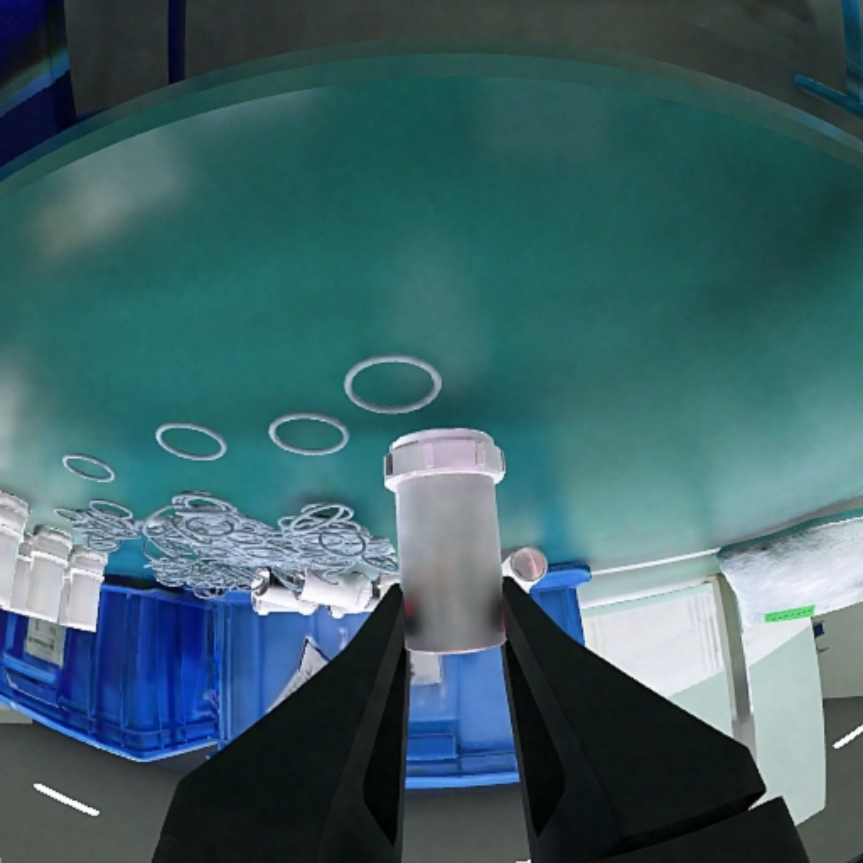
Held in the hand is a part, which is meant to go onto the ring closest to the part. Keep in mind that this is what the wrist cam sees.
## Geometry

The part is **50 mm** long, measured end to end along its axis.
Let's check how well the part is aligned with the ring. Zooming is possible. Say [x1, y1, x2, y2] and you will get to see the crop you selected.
[240, 280, 640, 680]
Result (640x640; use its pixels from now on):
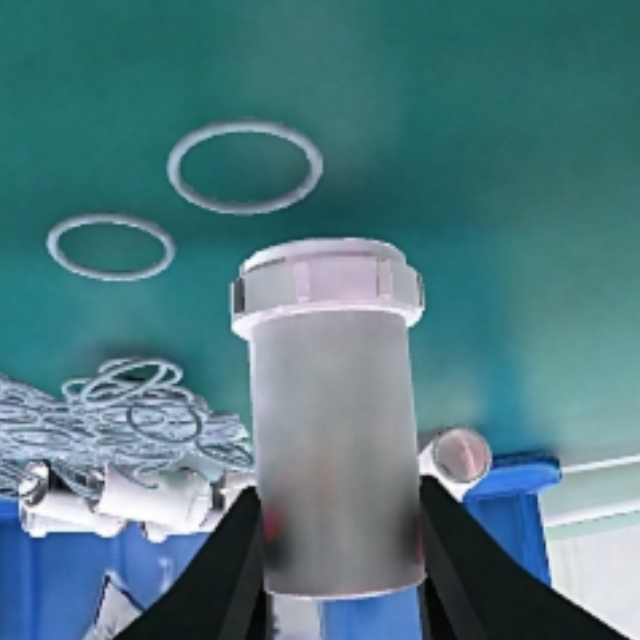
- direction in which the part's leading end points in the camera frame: [-0.06, -0.95, 0.31]

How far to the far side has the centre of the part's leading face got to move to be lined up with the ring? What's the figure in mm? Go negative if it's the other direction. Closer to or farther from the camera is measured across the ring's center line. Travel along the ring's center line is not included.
-10.7

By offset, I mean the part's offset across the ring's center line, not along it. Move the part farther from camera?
No
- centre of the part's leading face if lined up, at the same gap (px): (245,233)
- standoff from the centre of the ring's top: 10.5 mm
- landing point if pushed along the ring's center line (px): (317,207)

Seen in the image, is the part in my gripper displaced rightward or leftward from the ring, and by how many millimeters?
Rightward, 11.5 mm

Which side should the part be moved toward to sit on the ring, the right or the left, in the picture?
left
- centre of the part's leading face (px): (322,263)
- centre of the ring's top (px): (244,174)

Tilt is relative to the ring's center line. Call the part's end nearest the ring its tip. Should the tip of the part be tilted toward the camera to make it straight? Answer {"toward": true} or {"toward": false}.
{"toward": false}

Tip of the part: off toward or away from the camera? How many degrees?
Toward, 11°
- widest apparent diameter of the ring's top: 156 px
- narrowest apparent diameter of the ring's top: 91 px
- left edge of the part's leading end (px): (239,268)
